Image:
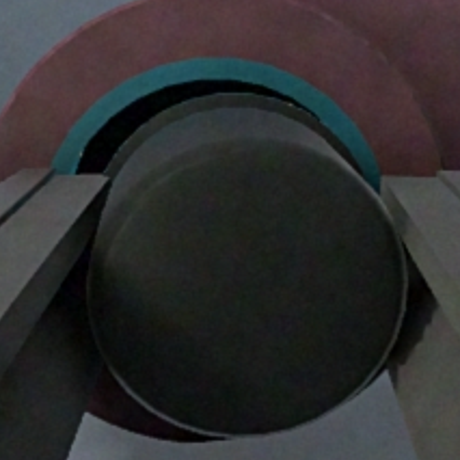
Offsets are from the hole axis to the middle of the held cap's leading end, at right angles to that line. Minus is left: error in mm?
2 mm
